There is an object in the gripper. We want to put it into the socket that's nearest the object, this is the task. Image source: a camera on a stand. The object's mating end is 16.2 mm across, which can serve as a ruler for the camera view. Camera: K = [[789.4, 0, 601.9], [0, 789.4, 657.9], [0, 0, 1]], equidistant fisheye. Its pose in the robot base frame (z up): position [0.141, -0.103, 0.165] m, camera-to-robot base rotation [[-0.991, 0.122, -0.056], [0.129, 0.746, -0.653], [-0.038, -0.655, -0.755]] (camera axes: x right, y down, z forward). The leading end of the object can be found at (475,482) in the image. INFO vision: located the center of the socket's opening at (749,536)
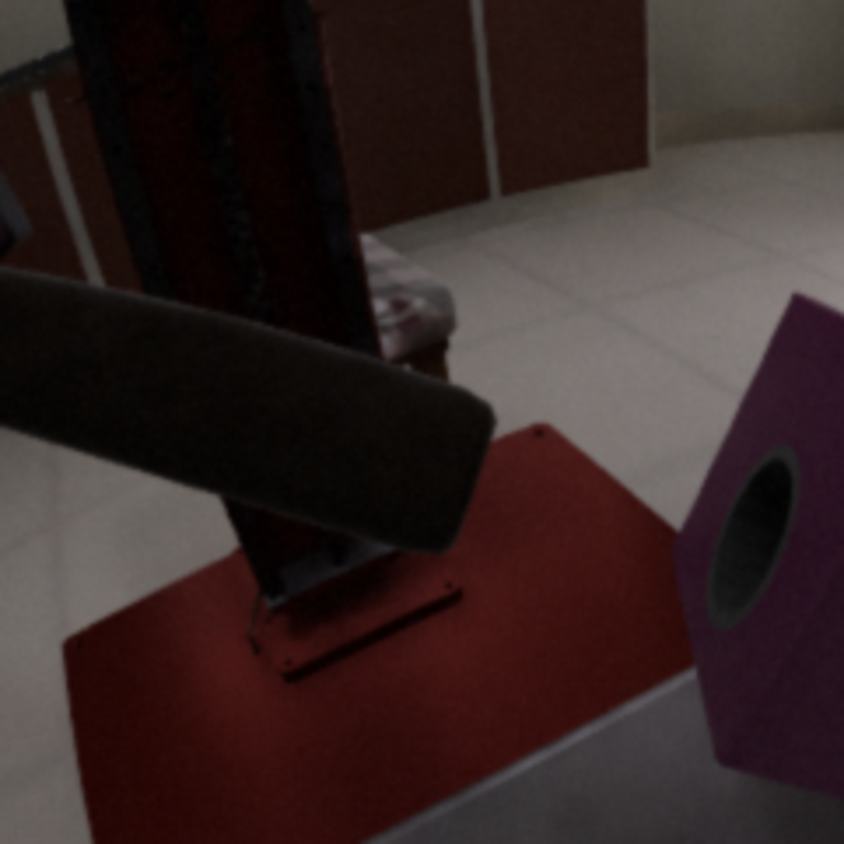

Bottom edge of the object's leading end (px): (450,558)
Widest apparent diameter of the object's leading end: 159 px
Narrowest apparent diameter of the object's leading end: 4 px
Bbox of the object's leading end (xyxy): [450, 407, 502, 558]
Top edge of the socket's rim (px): (778,458)
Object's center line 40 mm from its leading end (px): (92,368)
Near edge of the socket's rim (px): (779,545)
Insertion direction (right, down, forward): [0.93, 0.30, 0.22]
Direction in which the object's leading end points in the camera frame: [0.93, 0.29, 0.24]
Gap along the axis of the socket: 27.7 mm
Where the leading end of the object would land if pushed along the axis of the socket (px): (747,578)

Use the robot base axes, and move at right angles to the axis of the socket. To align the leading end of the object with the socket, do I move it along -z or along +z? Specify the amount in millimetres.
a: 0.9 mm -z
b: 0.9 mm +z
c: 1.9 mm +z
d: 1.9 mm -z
b

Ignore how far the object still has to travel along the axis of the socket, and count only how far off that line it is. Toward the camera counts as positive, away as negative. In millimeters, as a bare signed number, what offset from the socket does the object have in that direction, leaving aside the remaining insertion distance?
3.6

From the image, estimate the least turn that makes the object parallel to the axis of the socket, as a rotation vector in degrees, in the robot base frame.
[1, 1, -1]

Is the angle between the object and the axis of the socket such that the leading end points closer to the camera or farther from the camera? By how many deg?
Farther, 1.3°

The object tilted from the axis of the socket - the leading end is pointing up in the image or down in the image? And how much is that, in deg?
0.0°
